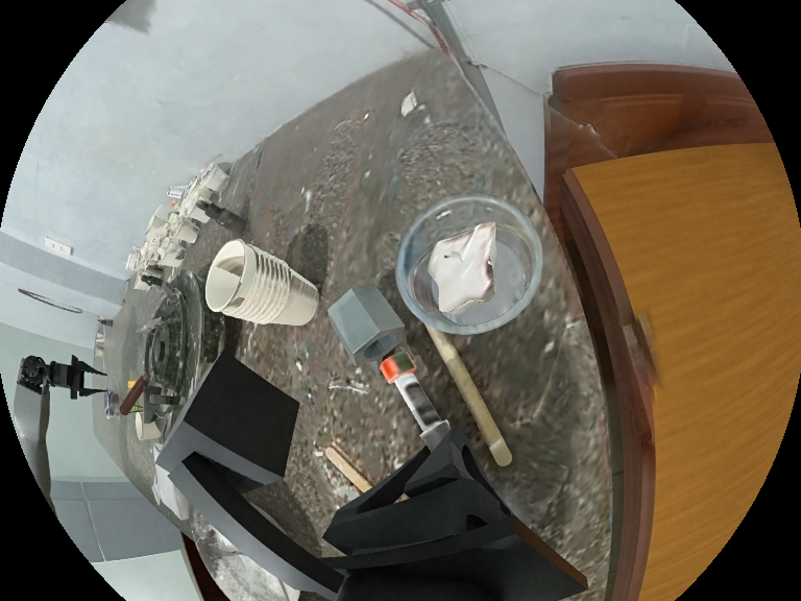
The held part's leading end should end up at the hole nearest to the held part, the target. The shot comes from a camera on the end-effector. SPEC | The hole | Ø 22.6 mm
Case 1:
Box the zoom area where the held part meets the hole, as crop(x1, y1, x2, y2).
crop(310, 300, 480, 470)
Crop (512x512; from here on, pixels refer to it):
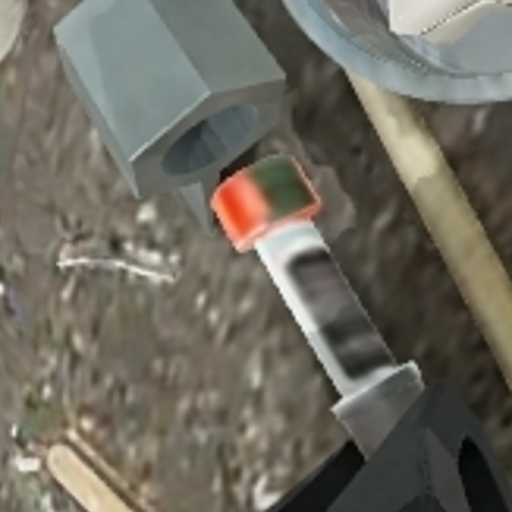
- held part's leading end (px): (250, 176)
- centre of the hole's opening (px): (210, 140)
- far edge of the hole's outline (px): (221, 156)
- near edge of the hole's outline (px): (198, 122)
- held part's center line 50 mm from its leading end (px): (372, 384)
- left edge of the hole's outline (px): (163, 172)
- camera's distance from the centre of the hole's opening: 17.0 cm
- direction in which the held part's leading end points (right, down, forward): [-0.49, -0.78, 0.39]
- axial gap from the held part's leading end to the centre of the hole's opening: 7 mm
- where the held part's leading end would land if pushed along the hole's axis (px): (233, 150)
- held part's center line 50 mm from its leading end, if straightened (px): (388, 373)
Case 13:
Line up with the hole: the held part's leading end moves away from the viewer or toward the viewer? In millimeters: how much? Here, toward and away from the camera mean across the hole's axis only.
toward, 12 mm
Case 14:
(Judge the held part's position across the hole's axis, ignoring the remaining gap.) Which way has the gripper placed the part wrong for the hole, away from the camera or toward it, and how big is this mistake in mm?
Away from the camera, 12 mm.
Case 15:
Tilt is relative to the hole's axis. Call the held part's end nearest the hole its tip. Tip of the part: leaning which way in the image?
Right
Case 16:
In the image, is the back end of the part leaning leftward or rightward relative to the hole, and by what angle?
Leftward, 4°
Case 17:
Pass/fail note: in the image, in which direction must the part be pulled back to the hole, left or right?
Left
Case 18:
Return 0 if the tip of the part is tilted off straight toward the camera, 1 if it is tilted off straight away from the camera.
0
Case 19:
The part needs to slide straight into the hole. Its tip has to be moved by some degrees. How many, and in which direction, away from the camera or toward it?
5 degrees, away from the camera.
